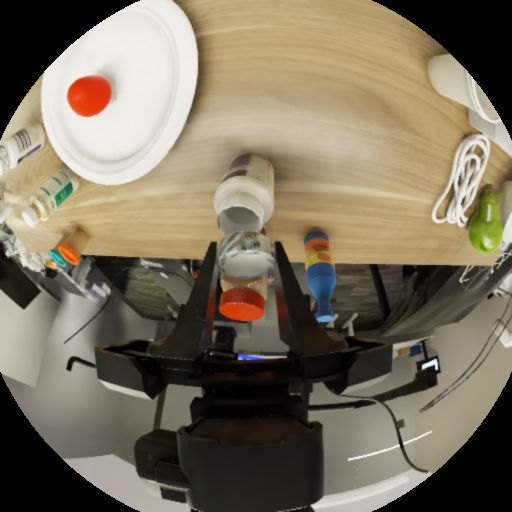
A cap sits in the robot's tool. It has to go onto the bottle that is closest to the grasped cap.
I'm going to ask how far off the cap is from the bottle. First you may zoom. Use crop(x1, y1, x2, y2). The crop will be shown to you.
crop(190, 190, 290, 290)
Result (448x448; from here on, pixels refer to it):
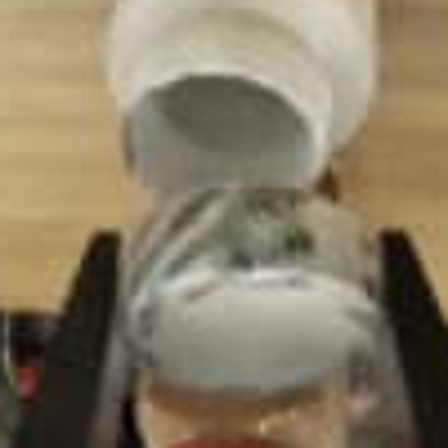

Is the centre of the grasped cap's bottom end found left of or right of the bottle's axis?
right

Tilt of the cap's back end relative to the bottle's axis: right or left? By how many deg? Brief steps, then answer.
Leading end at [248, 250]
10 mm back along its center line: [249, 307]
If it were straight, that would be at [240, 299]
The difference has a component of 10.3 px right
At about 6.77 px/mm, that's 10.3 / 6.77 = 1.5 mm
Its back end leans asin(1.5 / 10) = 9° that way, so its leading end points left
Answer: 9 degrees right

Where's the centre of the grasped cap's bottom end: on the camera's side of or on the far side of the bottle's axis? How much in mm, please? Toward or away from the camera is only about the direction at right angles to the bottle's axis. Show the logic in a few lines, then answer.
Leading end at [248, 250], bottle at [221, 150]
Gap along the axis ≈ 7.2 mm
Pushed straight on, it lands at [253, 218]
Its miss has a component of 61.0 px away from the camera
Scale that way ≈ 4.75 px/mm
Offset = 61.0 / 4.75 = 12.8 mm
Answer: 12.8 mm to the far side

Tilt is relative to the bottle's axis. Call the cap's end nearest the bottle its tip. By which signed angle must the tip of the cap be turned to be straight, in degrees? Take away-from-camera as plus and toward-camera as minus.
+10°

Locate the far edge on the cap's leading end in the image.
[232, 310]

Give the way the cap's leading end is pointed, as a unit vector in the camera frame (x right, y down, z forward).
[-0.05, -0.87, 0.50]
